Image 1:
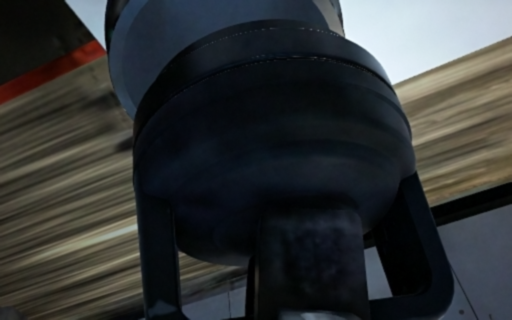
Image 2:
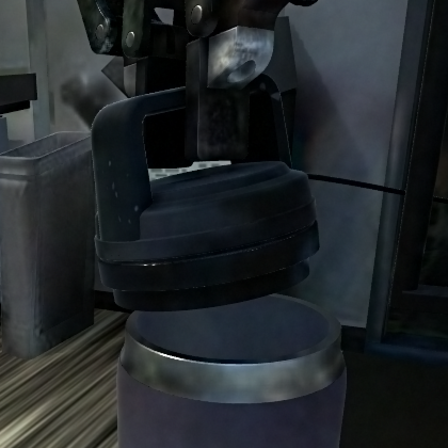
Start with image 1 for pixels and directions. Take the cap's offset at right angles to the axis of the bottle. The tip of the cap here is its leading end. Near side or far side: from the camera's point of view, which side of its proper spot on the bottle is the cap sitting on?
Far side
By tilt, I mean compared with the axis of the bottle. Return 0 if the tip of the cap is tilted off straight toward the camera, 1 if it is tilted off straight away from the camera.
0
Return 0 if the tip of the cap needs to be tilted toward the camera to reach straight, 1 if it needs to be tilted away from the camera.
1
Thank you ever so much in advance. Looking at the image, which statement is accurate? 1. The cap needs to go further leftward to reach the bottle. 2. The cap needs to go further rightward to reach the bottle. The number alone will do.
1
